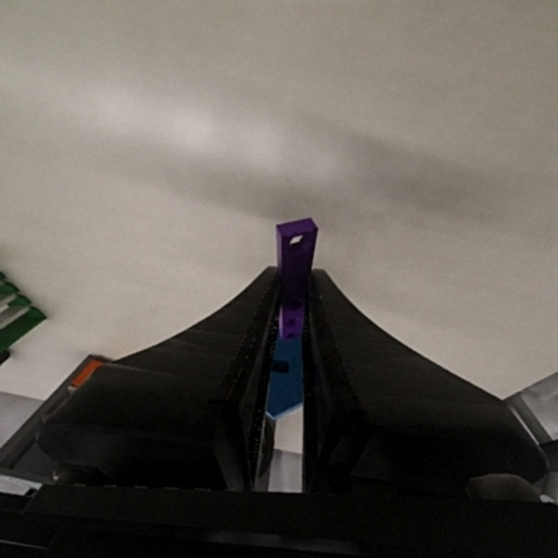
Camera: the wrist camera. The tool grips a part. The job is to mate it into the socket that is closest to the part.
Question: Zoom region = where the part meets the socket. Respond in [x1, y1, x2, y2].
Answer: [230, 300, 340, 410]
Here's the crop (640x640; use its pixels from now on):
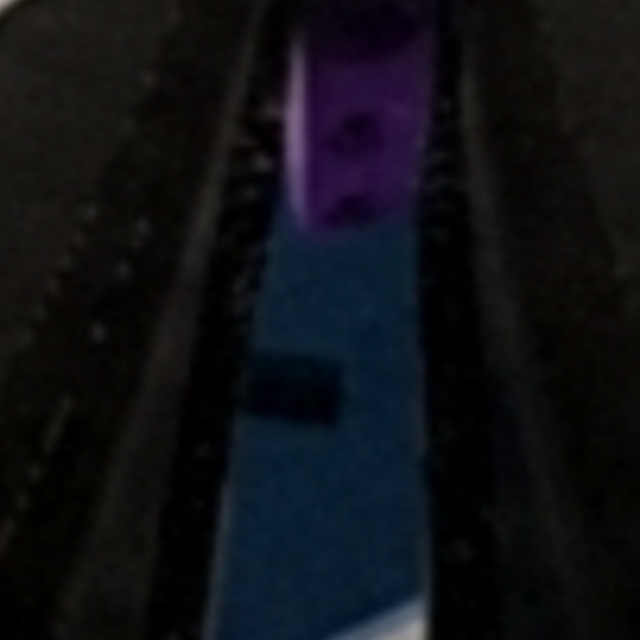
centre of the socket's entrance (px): (283, 386)
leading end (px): (349, 203)
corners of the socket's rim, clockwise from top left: (232, 346), (343, 359), (337, 427), (222, 413)
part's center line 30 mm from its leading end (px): (358, 70)
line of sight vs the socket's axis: 16 degrees
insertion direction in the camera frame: [0.03, 0.63, 0.78]
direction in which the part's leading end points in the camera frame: [0.02, 0.60, 0.80]
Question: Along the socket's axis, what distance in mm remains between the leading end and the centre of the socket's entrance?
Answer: Hard to tell from this far: probably 20 to 37 mm. A closer look would help.
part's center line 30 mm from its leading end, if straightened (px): (352, 61)
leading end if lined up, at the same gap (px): (272, 287)
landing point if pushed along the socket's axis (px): (347, 312)
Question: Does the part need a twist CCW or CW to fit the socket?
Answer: It needs a 24° twist CW.
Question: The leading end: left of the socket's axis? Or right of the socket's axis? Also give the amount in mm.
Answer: right, 9 mm
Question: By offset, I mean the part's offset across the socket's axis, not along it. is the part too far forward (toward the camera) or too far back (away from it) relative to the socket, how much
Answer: too far back, 9 mm
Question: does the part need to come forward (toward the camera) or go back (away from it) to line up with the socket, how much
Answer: forward, 9 mm
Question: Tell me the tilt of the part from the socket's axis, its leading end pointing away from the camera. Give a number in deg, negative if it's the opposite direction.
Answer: 2
